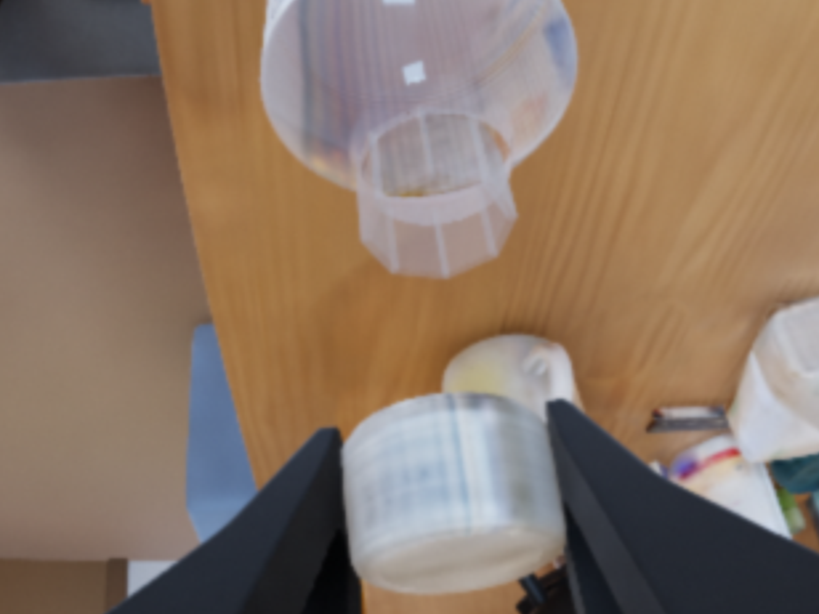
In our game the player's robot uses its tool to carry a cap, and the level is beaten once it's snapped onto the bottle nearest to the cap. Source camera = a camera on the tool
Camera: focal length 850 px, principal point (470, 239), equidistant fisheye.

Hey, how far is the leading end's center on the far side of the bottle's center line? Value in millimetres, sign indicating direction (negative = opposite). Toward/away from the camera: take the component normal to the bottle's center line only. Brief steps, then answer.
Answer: Leading end at (443, 437), bottle at (439, 229)
Gap along the axis ≈ 29.4 mm
Pushed straight on, it lands at (420, 279)
Its miss has a component of 46.0 px further from the camera
Scale that way ≈ 4.16 px/mm
Offset = 46.0 / 4.16 = 11.1 mm
Final answer: +11.1
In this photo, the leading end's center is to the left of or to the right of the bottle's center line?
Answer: Left
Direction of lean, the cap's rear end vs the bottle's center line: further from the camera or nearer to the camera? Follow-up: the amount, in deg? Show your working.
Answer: If it were straight, the cap would be seen about 61° from end-on
It's seen about 63° from end-on
Its rear end leans 63 - 61 = 2° further from the camera, so its leading end points nearer to the camera
Final answer: Further, 2 degrees
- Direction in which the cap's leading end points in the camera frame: [-0.14, -0.75, 0.64]
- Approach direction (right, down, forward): [-0.15, -0.73, 0.66]
